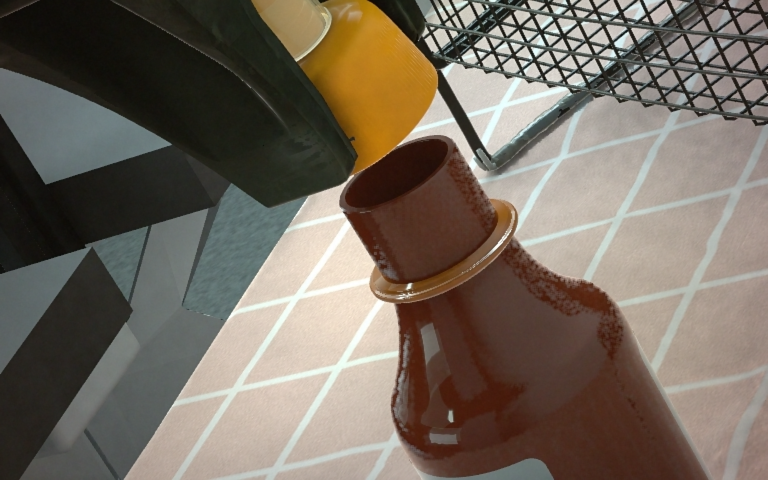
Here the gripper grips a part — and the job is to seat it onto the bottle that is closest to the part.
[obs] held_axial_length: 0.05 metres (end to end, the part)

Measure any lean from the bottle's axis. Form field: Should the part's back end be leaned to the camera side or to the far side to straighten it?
The back end should be leaned 5° to the far side.

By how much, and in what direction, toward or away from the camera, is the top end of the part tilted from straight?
5° toward the camera

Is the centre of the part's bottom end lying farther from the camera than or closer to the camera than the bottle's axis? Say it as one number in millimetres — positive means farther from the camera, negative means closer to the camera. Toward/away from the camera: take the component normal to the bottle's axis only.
0.5

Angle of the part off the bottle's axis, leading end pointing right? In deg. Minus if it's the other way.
8

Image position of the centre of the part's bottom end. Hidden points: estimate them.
(367,123)

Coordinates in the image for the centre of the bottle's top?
(396,172)

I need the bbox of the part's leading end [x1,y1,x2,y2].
[297, 62, 439, 185]

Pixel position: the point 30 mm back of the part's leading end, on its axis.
(272,6)

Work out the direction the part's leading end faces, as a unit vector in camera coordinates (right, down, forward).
[0.57, 0.68, 0.46]

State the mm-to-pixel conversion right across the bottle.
5.3

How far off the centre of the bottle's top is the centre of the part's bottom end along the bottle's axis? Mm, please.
11.2 mm

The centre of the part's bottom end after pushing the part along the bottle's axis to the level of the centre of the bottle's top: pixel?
(396,171)
